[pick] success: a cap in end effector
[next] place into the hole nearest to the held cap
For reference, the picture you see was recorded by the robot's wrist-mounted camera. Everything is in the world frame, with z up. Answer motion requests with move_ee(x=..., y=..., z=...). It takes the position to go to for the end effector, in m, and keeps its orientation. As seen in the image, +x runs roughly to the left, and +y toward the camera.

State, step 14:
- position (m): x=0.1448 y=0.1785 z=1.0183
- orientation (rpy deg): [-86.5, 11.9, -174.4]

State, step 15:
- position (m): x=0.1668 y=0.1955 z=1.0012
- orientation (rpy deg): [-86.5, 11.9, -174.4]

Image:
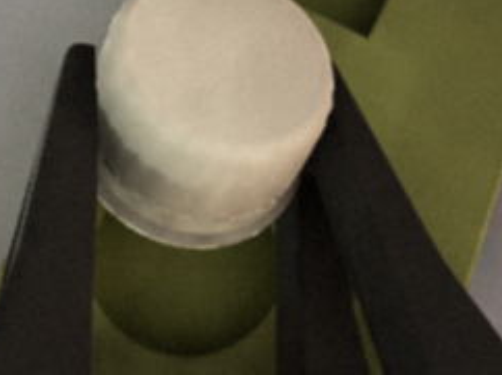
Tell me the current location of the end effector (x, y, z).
x=0.1668 y=0.1955 z=1.0012

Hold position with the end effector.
move_ee(x=0.1668, y=0.1955, z=1.0012)

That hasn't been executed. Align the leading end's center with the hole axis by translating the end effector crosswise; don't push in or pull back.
move_ee(x=0.1653, y=0.2002, z=1.0012)

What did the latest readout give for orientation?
[-86.5, 11.9, -174.4]

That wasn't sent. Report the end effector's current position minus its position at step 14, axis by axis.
x=0.0220 y=0.0170 z=-0.0171
